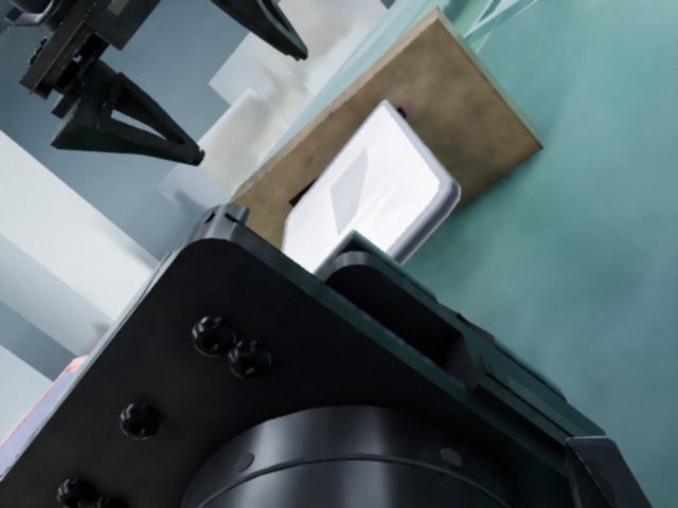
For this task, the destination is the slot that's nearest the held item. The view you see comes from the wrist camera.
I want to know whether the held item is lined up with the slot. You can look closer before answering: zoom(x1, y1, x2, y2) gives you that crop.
zoom(140, 0, 480, 340)
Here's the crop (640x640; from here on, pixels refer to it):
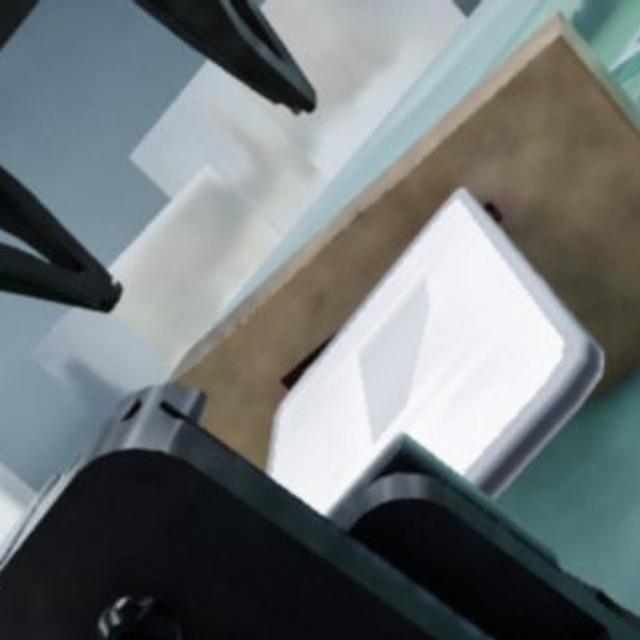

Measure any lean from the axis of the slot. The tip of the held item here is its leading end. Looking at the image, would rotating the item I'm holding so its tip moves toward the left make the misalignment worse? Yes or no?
Yes

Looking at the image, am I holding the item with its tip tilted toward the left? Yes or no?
Yes

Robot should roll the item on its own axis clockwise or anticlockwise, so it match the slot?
clockwise

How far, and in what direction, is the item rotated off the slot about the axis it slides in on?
7 degrees counterclockwise

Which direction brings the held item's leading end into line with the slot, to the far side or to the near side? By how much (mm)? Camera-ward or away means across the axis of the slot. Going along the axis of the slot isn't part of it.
Far side, 2.1 mm

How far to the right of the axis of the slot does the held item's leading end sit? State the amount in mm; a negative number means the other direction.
-4.0

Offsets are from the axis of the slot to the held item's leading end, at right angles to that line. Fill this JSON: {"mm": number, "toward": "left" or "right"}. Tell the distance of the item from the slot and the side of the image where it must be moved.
{"mm": 4.0, "toward": "right"}

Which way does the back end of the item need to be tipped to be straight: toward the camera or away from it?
The back end needs to be tipped away from the camera.

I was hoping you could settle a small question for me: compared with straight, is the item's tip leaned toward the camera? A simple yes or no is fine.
No

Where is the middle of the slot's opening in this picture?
(385, 303)

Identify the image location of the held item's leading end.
(371, 304)

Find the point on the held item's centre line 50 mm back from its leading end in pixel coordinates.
(377, 350)

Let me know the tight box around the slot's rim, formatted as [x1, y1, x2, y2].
[279, 200, 504, 394]

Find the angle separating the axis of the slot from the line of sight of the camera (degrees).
24 degrees

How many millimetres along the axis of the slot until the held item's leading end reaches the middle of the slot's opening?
8.6 mm

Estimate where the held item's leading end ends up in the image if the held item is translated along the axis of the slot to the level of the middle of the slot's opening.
(374, 293)
